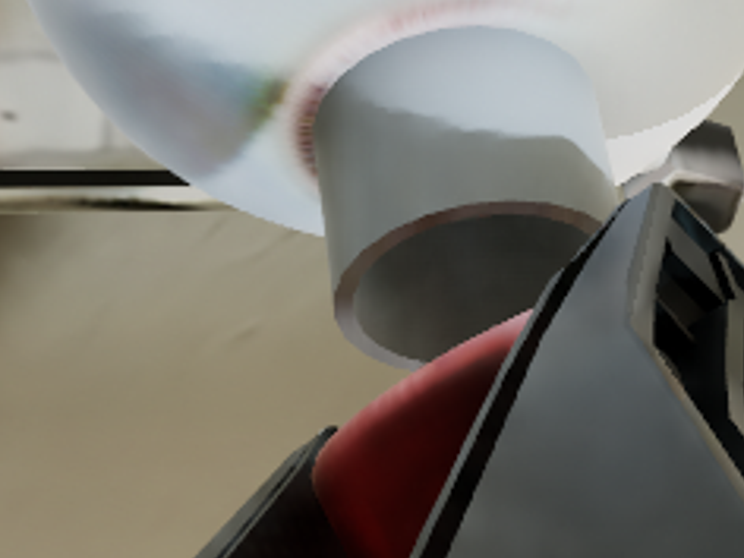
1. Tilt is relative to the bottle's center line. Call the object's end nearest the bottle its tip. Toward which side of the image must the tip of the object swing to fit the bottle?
Right
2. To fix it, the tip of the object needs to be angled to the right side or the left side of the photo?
It needs to be angled to the right side.
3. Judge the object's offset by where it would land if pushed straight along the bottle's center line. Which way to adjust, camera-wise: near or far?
Far.
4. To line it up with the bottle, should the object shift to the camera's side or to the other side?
the other side
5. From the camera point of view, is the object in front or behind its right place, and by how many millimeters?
In front, 7.2 mm
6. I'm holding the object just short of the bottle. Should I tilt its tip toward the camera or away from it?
Away from the camera.
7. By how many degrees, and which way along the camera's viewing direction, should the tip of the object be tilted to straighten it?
19° away from the camera
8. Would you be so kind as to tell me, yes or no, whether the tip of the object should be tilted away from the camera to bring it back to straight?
Yes
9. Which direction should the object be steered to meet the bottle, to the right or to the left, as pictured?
It should be steered to the right.
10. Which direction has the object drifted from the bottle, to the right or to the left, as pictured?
It has drifted to the left.
